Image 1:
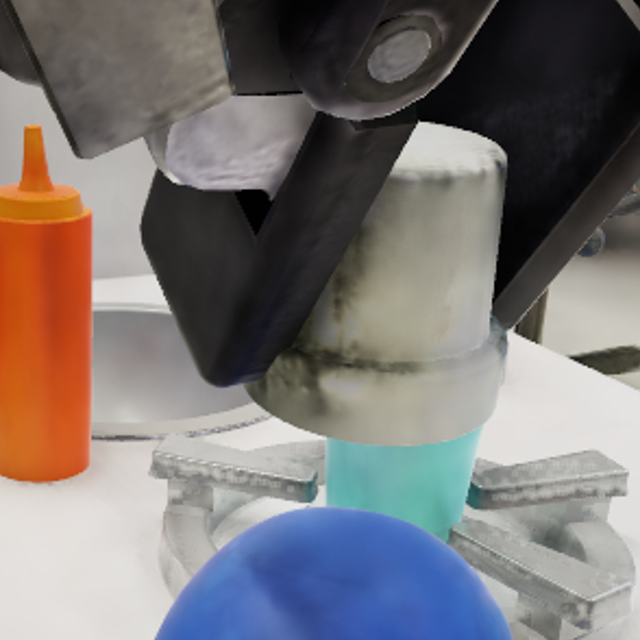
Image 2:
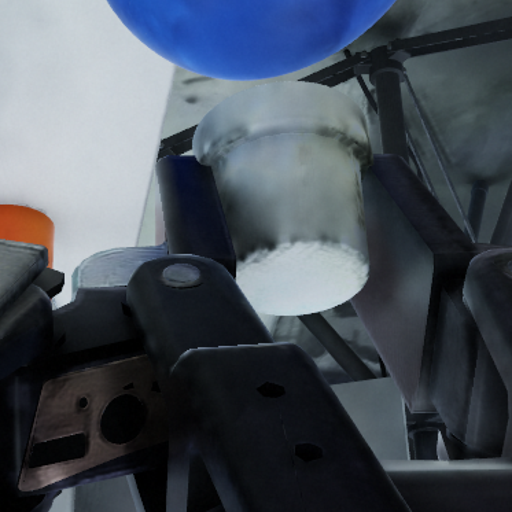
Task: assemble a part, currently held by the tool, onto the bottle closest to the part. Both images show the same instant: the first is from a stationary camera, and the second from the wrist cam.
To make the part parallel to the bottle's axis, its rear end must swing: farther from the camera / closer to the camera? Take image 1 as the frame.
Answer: farther
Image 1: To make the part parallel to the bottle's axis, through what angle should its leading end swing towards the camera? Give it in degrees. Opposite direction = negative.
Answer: +6
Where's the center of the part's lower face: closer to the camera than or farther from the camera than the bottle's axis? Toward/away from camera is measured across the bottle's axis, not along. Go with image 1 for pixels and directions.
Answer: closer
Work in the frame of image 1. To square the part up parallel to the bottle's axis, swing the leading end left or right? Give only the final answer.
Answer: right
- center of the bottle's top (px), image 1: (337, 536)
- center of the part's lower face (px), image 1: (366, 386)
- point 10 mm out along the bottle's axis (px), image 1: (346, 450)
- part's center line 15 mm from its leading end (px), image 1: (385, 245)
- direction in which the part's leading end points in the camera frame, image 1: [-0.03, 0.88, 0.47]
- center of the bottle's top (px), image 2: (275, 48)
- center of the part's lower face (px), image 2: (278, 137)
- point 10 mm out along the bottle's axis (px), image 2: (278, 101)
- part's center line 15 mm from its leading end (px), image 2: (289, 221)
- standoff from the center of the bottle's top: 17.6 mm
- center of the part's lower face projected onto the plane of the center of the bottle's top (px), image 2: (272, 42)
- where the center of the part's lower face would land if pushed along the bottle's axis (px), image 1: (350, 541)
